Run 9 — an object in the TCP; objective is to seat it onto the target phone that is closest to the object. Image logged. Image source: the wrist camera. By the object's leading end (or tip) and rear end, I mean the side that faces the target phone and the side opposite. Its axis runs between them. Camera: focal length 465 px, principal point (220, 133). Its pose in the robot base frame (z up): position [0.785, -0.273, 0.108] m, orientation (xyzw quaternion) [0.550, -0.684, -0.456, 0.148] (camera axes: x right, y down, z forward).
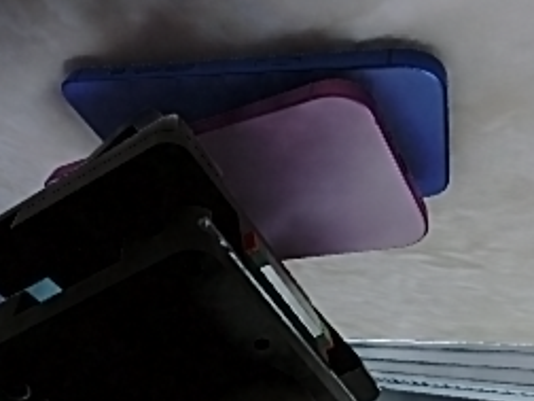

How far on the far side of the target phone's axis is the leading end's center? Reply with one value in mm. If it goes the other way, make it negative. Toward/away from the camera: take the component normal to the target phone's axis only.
16.7
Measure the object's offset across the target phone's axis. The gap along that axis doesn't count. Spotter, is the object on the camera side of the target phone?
No
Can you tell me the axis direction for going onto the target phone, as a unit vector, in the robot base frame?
[0.00, 0.00, -1.00]
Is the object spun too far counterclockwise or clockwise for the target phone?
Counterclockwise
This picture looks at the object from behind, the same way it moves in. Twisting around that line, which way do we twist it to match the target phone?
Clockwise.
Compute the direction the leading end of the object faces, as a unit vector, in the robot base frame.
[-0.20, 0.10, -0.98]
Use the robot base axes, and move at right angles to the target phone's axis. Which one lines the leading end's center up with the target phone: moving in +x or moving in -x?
+x
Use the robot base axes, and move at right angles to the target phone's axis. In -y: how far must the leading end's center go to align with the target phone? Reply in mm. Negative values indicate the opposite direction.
9.3
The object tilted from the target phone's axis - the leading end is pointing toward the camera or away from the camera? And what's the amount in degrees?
Away, 12.8 degrees
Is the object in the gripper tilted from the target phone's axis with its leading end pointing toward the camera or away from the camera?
Away
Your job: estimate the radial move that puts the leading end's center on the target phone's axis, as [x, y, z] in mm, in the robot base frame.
[13.9, -9.3, 0.0]
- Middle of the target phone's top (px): (238, 138)
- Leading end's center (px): (215, 195)
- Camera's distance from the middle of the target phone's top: 18.2 cm
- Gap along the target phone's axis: 18.1 mm
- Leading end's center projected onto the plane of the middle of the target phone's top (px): (228, 158)
